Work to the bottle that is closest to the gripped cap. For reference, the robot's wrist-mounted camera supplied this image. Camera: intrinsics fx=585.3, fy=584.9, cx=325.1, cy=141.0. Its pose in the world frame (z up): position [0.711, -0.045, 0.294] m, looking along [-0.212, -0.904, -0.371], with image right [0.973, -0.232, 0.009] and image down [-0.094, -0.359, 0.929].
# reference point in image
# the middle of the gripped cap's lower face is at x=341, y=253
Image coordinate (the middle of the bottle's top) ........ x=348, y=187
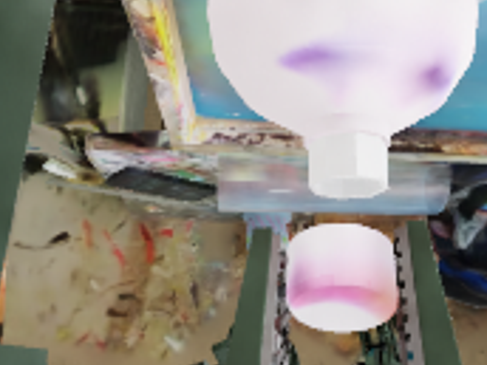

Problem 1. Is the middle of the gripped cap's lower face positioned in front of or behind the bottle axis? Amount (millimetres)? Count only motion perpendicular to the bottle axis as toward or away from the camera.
Hard to tell from this view: probably between 11.0 mm in front and 1.0 mm behind. I'd look again from closer, or from another side.
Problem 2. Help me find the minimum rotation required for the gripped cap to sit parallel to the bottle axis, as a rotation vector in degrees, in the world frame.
[21, -5, 0]
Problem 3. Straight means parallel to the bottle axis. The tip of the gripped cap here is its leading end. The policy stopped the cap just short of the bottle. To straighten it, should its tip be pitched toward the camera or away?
Its tip should be pitched toward the camera.
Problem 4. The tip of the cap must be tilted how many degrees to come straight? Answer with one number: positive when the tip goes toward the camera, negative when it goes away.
+21°
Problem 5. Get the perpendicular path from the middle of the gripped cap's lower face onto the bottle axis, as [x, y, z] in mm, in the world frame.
[1.3, -5.7, 0.0]
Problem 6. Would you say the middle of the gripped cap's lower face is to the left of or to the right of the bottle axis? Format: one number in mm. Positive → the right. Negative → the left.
-2.4
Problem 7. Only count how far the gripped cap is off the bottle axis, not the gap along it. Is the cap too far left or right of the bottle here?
left
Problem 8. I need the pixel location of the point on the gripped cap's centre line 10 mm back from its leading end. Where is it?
x=341, y=288
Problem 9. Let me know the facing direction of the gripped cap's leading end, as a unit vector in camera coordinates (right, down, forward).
[0.00, -0.73, 0.69]
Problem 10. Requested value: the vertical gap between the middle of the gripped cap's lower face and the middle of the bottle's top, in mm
19.3
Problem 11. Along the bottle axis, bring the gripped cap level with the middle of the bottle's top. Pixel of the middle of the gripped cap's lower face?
x=339, y=181
